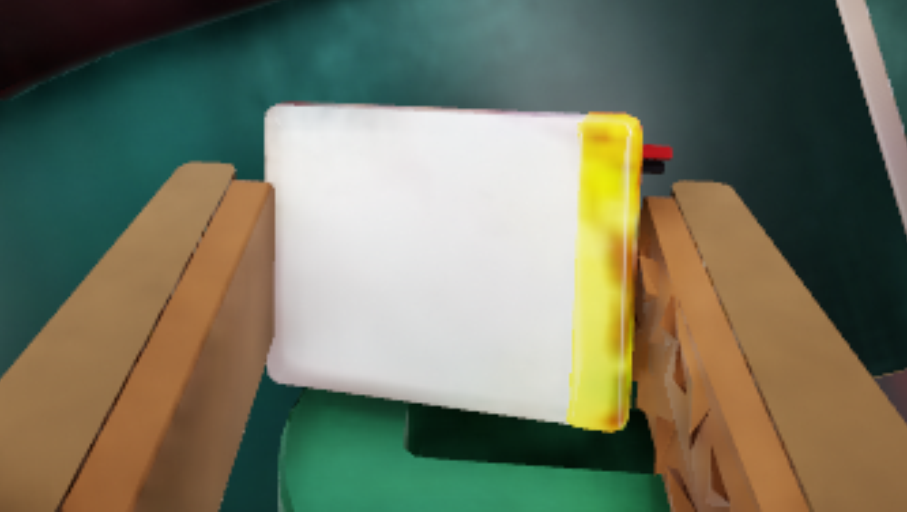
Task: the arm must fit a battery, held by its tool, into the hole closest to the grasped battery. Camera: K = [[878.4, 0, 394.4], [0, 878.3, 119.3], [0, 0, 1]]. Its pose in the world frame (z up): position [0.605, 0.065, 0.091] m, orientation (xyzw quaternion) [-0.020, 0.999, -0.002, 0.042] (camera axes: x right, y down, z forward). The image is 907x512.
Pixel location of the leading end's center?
[440, 401]
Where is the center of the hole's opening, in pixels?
[605, 438]
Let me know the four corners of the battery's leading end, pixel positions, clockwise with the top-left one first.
[262, 387], [284, 369], [629, 417], [627, 439]
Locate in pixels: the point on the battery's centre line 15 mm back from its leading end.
[447, 203]
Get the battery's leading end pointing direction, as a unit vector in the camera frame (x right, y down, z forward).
[-0.03, 1.00, 0.06]
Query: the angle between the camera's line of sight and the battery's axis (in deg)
69
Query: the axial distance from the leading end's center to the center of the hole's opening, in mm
2.4
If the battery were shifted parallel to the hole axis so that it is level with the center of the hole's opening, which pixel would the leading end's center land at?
[439, 429]
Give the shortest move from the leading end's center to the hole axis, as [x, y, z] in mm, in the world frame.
[-12.4, -0.1, -0.2]
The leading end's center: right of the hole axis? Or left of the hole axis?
left
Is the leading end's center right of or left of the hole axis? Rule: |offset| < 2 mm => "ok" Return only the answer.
left
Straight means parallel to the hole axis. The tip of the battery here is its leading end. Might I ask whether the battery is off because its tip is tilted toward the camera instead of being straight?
Yes
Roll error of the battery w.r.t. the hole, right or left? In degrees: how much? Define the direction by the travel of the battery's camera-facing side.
12° left
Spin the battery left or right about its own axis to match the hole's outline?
right
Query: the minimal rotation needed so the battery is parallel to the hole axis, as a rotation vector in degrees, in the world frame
[-12, 0, 0]
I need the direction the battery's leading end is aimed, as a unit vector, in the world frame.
[0.00, 1.00, -0.06]
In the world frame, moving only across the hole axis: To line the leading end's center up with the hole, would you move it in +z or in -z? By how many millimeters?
0.2 mm -z
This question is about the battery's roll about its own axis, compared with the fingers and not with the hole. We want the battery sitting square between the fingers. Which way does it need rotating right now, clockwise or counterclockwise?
It needs rotating counterclockwise, by 12°.
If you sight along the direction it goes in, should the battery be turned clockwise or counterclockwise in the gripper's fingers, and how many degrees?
Counterclockwise, 12 degrees
